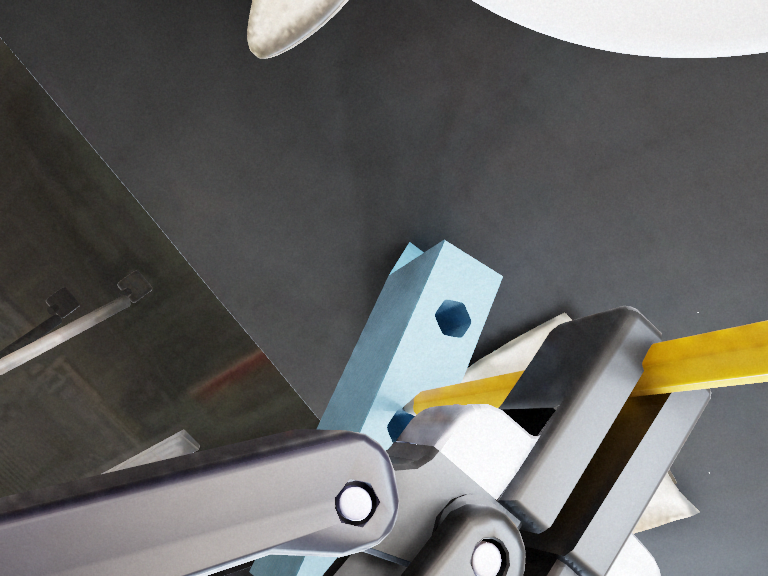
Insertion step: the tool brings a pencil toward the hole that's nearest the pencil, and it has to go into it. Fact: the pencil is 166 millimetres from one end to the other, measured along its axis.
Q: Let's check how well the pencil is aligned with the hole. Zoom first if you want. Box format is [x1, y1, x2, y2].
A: [310, 320, 470, 480]
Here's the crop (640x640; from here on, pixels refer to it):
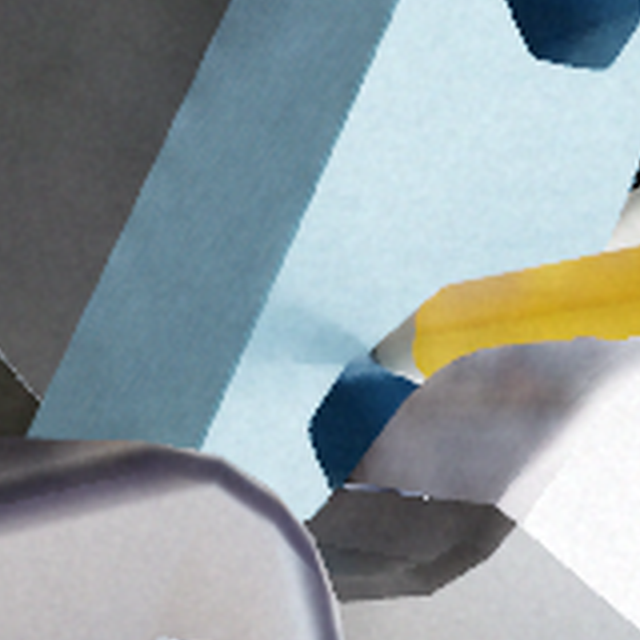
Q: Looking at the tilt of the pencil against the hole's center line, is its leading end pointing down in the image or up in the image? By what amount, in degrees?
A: 0 deg
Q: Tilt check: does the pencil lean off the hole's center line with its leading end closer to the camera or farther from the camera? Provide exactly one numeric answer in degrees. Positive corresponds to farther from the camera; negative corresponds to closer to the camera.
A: -1
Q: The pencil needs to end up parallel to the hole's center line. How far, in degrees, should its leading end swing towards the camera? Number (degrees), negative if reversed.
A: -1
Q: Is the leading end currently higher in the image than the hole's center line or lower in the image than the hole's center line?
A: higher
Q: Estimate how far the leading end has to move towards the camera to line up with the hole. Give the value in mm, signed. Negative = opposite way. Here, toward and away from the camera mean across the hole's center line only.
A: -0.5
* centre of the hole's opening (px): (389,438)
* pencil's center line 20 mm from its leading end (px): (505,335)
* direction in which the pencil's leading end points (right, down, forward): [-0.39, 0.23, 0.89]
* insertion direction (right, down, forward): [-0.37, 0.23, 0.90]
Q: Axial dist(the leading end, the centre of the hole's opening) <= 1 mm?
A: yes
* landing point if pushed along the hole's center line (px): (371,356)
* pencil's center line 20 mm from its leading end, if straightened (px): (501,334)
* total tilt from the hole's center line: 1 deg
